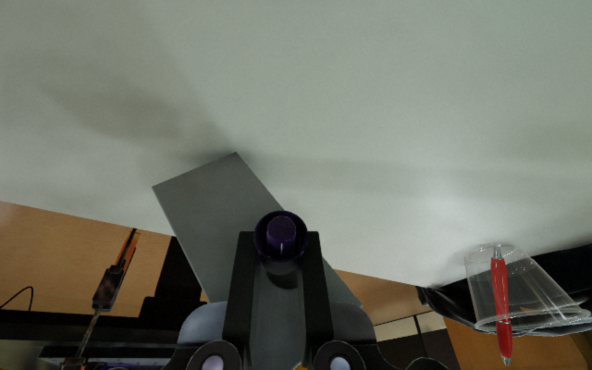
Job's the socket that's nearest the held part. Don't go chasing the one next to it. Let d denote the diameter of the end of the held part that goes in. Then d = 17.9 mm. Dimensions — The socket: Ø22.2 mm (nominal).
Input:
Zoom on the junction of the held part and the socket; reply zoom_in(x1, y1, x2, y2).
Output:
zoom_in(200, 170, 360, 330)
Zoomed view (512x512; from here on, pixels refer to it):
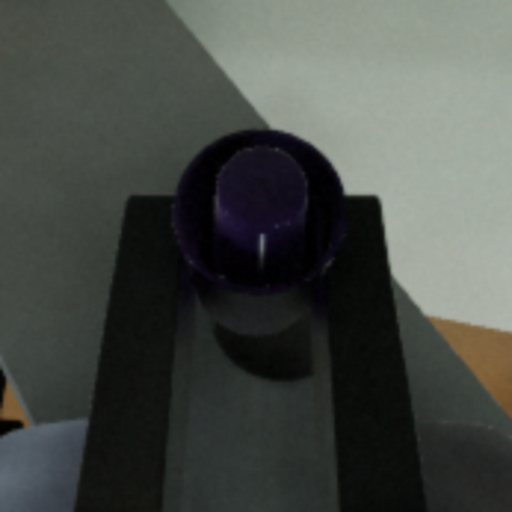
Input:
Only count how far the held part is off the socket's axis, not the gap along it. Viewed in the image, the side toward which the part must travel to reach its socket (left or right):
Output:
Right
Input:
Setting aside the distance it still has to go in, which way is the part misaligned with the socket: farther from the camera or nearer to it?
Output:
Nearer
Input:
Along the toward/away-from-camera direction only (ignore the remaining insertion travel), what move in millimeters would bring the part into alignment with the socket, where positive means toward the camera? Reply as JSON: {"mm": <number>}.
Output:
{"mm": -2.8}
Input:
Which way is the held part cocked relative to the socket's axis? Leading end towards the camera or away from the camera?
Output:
Away
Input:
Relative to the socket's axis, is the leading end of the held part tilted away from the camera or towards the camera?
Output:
Away
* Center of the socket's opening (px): (283, 304)
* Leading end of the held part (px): (257, 272)
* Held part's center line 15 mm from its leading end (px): (259, 234)
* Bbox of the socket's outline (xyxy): [208, 236, 356, 381]
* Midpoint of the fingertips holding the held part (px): (257, 256)
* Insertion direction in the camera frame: [-0.07, 0.63, 0.78]
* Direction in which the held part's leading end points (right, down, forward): [-0.07, 0.53, 0.84]
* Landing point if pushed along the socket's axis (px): (254, 321)
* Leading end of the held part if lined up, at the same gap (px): (289, 254)
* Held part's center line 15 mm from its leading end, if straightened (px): (259, 219)
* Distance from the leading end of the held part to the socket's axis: 4.9 mm
